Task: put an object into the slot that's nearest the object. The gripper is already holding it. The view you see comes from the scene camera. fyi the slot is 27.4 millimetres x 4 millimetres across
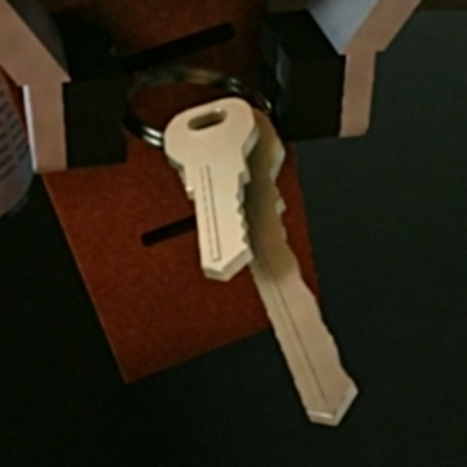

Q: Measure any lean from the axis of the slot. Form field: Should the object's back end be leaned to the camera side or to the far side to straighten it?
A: The back end should be leaned 8° to the far side.
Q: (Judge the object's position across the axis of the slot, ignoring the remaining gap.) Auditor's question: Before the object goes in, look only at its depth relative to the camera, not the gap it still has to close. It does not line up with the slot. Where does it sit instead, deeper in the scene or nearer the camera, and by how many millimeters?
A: Deeper in the scene, 4.1 mm
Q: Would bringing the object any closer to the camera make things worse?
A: No
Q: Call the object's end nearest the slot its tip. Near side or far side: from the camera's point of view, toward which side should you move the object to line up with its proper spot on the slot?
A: Near side
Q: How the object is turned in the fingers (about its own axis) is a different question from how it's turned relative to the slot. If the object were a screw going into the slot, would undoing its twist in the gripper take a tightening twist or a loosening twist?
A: It would take a loosening twist of 9 degrees.
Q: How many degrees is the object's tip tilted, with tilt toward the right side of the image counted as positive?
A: 5°
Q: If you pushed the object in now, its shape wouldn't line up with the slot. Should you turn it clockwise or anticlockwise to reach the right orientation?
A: Turn it anticlockwise.
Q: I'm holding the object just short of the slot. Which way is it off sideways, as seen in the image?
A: Right.
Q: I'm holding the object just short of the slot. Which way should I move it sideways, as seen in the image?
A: Left.
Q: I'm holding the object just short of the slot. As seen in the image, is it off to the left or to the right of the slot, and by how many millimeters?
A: To the right, 2.4 mm
